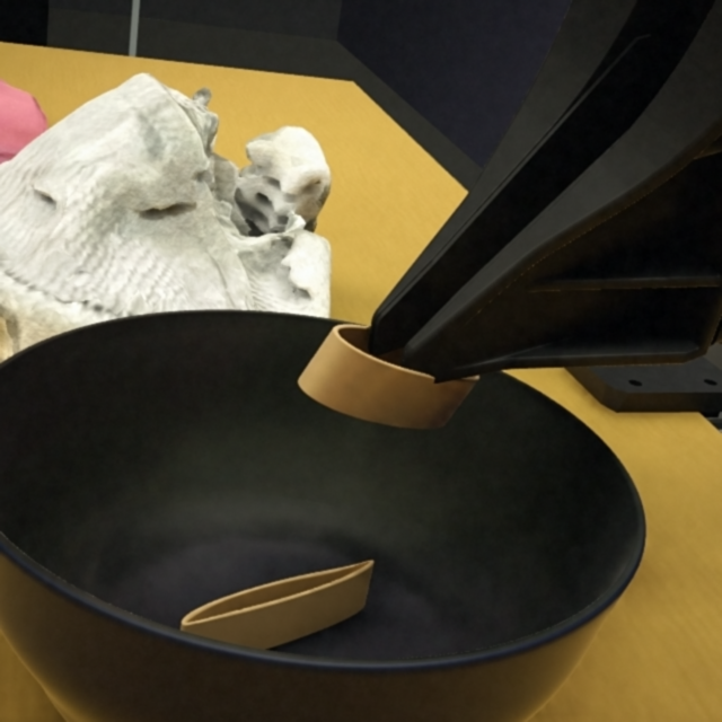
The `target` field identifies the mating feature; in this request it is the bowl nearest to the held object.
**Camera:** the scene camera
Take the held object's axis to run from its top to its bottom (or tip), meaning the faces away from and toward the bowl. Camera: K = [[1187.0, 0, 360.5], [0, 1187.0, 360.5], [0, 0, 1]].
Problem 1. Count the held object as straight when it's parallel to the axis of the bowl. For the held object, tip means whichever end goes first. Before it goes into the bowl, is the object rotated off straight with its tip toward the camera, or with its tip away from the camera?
It's rotated with its tip toward the camera.

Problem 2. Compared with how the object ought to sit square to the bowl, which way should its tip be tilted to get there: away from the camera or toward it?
Away from the camera

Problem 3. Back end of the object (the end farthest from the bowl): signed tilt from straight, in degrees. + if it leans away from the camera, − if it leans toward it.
3°

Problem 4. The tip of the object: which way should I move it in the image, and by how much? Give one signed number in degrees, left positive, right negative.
-24°

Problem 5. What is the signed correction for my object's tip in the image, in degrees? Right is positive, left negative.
24°

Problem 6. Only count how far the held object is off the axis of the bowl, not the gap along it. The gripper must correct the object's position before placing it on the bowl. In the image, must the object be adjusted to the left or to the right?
To the left

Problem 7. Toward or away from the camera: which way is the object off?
Toward the camera
